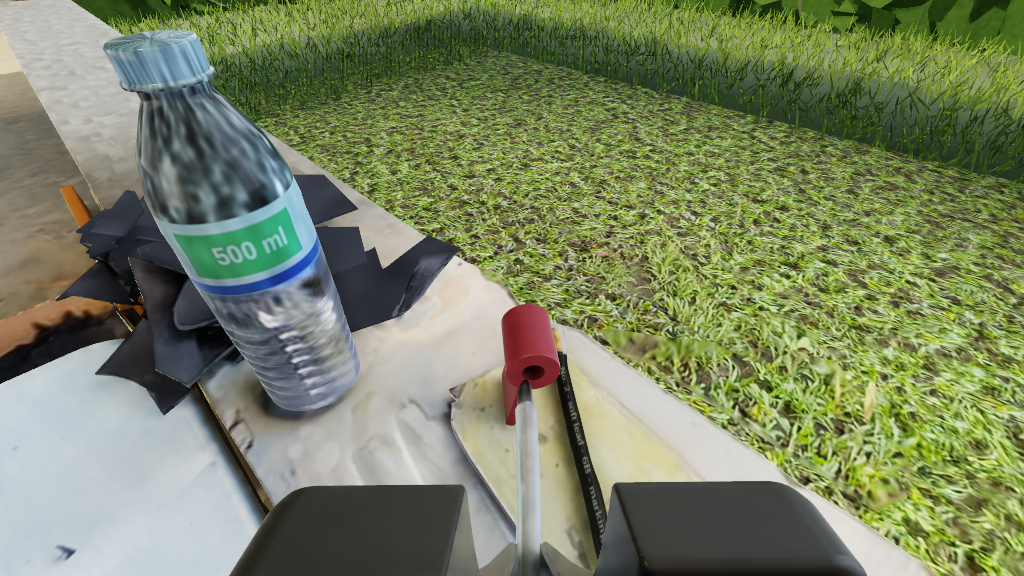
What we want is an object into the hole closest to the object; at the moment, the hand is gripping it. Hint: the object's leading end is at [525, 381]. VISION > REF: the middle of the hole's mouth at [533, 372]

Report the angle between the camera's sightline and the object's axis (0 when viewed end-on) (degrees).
36 degrees
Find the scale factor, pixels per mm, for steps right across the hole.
1.9
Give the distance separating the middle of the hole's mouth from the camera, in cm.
24.1 cm
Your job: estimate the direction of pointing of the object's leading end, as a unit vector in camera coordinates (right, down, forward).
[0.02, -0.41, 0.91]
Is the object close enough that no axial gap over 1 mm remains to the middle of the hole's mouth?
No
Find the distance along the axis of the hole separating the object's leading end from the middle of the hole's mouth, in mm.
5 mm
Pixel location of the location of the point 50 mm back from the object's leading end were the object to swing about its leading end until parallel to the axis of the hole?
[537, 475]
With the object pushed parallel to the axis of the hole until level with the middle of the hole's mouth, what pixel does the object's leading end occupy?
[524, 373]
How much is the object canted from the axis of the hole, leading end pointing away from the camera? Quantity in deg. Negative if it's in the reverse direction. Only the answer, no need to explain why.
18
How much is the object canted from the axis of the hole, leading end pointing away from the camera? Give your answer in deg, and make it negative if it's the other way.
18
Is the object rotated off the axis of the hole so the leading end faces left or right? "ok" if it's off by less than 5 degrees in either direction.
ok
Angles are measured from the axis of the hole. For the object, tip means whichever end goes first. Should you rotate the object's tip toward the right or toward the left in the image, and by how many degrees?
Toward the left, 4°
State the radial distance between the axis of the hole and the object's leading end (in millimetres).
5 mm
